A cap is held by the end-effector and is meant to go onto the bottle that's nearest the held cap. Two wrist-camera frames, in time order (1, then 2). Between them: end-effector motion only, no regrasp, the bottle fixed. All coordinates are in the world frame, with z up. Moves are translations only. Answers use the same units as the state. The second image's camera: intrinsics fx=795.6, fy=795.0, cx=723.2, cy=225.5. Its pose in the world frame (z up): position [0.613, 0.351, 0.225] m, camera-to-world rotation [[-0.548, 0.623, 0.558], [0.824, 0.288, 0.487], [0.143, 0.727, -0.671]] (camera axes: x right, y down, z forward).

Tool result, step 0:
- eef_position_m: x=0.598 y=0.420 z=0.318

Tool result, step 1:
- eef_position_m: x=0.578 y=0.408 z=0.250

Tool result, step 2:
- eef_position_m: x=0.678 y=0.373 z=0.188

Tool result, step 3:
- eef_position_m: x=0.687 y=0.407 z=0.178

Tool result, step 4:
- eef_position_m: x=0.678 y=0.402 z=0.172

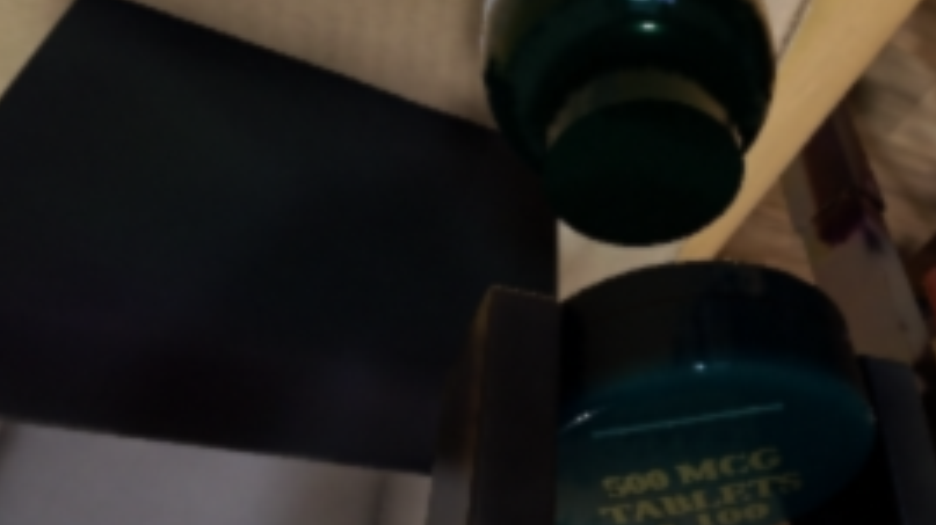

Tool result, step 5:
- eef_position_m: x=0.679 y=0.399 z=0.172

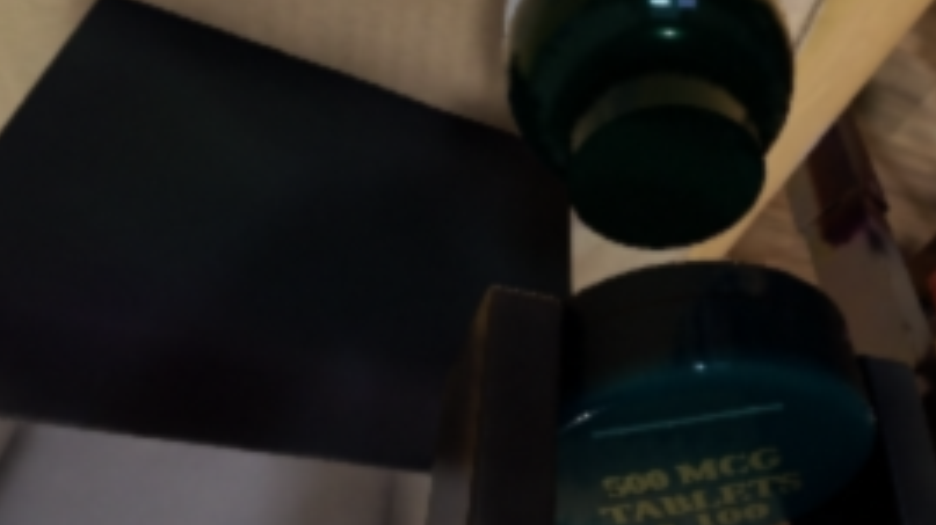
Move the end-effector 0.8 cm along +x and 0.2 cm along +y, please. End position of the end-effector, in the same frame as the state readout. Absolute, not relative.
x=0.687 y=0.401 z=0.172
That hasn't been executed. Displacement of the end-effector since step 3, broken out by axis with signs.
x=-0.008 y=-0.008 z=-0.006
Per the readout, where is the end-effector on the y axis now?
0.399
